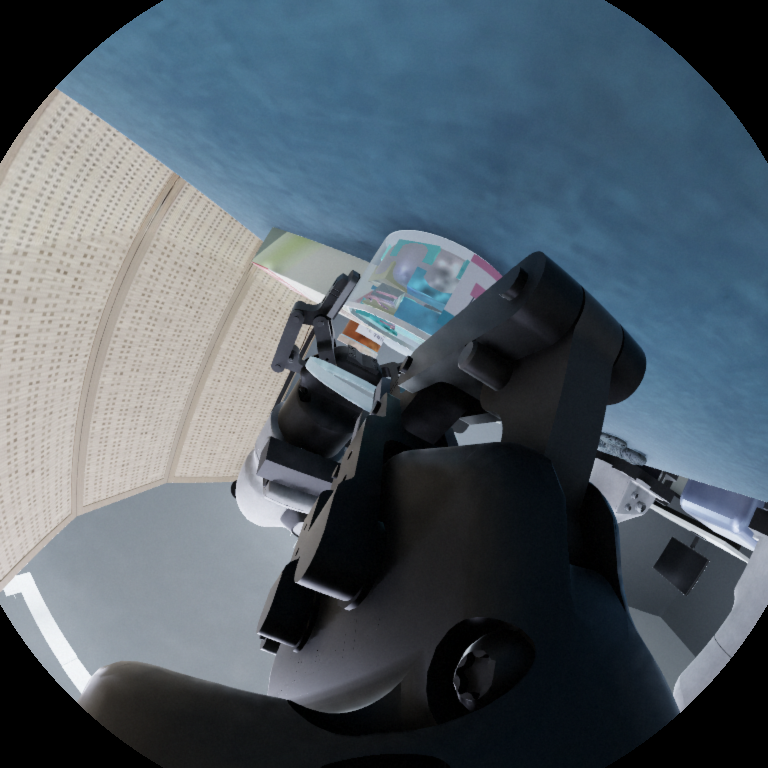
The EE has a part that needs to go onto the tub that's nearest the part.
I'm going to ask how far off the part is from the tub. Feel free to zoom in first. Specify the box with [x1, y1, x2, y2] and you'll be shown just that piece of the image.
[190, 170, 530, 510]
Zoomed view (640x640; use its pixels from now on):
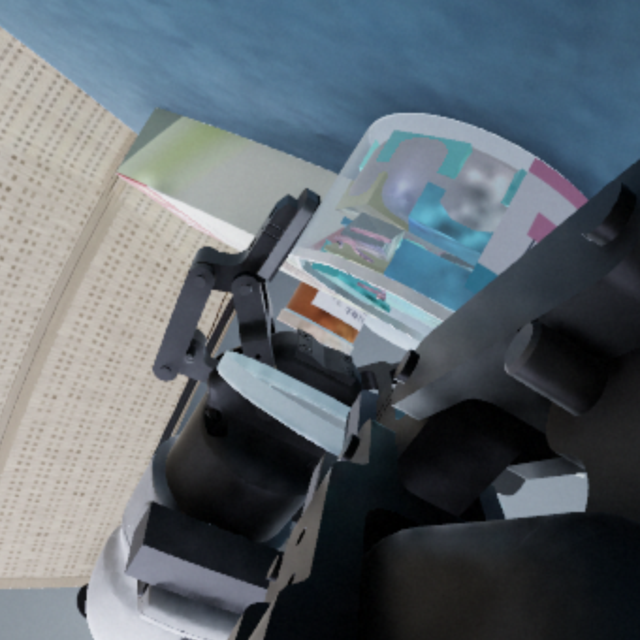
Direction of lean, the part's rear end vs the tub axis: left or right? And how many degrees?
Left, 0.4°
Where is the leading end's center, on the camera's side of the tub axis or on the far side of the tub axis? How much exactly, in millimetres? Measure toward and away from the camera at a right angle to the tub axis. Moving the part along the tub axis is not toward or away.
Can't tell exactly from this view: somewhere between 19.0 mm to the camera's side and 6.0 mm to the far side. I'd look again from closer, or from another side.
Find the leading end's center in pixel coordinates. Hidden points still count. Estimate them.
(366, 426)
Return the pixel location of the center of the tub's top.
(414, 326)
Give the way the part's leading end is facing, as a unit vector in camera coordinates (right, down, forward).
[0.48, -0.87, -0.04]
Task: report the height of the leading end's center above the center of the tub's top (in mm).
37.2 mm
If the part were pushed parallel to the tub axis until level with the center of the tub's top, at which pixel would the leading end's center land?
(421, 325)
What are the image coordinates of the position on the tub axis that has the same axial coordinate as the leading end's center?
(362, 421)
